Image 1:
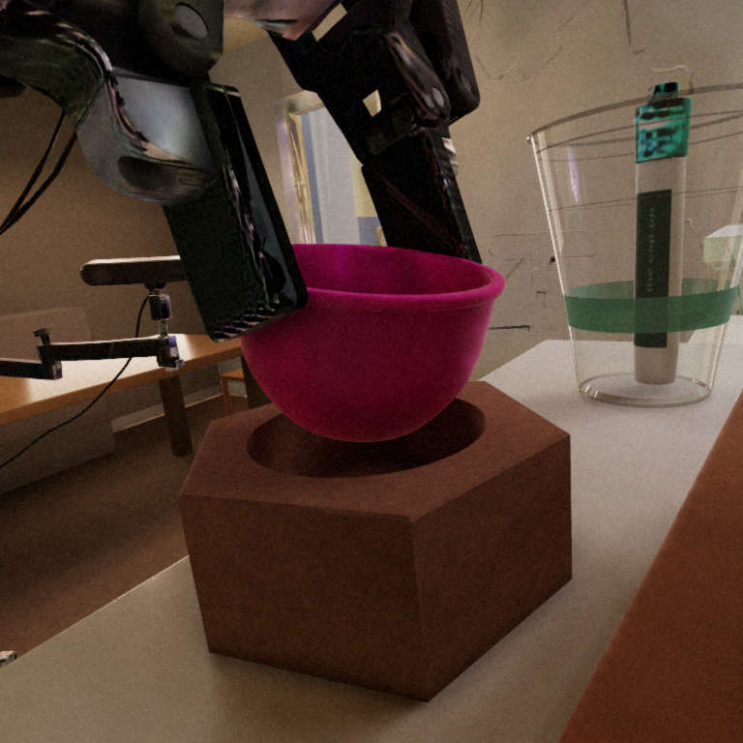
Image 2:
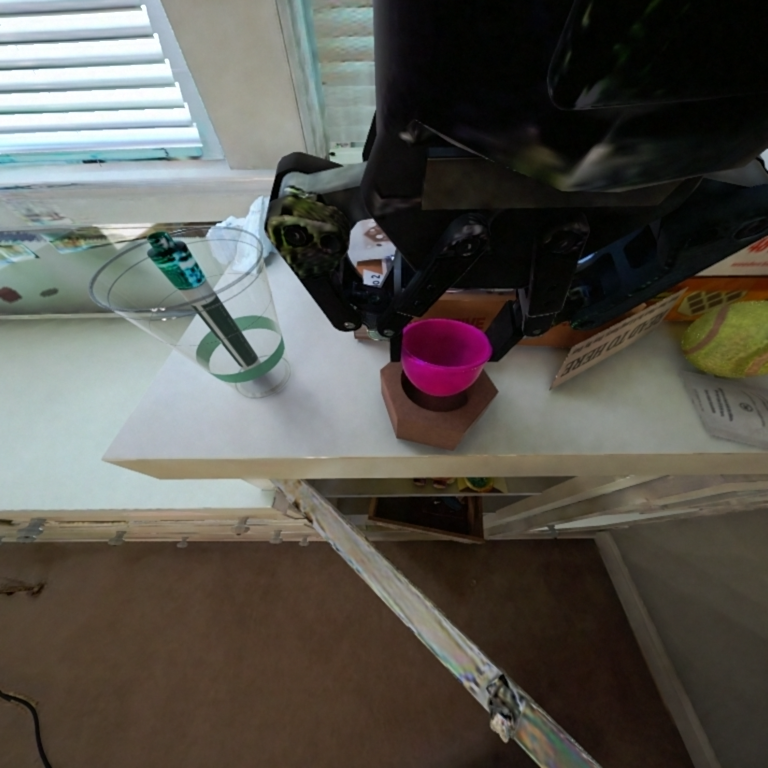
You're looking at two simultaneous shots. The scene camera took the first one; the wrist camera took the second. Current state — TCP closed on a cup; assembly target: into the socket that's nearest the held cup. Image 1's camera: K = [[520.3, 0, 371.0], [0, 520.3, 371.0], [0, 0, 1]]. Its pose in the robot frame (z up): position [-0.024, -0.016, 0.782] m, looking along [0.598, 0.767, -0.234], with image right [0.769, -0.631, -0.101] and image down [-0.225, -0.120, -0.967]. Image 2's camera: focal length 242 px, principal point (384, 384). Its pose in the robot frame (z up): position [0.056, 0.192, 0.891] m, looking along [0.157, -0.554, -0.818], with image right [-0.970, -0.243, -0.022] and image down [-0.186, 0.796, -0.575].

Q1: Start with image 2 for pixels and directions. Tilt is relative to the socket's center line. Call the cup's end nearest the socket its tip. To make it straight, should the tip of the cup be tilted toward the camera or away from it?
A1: The tip should be tilted 12° away from the camera.

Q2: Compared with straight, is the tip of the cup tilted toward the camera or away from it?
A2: The tip is tilted 12° toward the camera.

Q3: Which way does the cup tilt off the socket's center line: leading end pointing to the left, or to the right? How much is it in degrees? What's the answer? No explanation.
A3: Right, 3°

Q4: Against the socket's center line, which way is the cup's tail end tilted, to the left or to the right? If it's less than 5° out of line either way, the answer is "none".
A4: none

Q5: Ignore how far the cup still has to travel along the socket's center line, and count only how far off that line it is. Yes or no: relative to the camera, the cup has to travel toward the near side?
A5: No
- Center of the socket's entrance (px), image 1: (366, 425)
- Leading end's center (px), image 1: (356, 408)
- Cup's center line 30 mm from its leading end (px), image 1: (364, 285)
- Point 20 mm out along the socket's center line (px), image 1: (356, 342)
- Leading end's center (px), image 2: (437, 380)
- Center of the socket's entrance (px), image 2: (437, 379)
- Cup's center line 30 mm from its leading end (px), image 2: (443, 346)
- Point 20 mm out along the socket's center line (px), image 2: (441, 362)
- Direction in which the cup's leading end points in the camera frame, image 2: [0.01, 0.74, 0.67]
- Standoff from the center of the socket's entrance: 3.5 mm
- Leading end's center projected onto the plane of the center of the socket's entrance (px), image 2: (436, 383)
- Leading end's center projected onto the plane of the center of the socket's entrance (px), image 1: (358, 422)

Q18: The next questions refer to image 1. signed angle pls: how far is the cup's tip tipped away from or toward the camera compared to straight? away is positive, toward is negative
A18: +9°

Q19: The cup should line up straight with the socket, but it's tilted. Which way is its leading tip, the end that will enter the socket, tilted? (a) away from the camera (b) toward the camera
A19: a
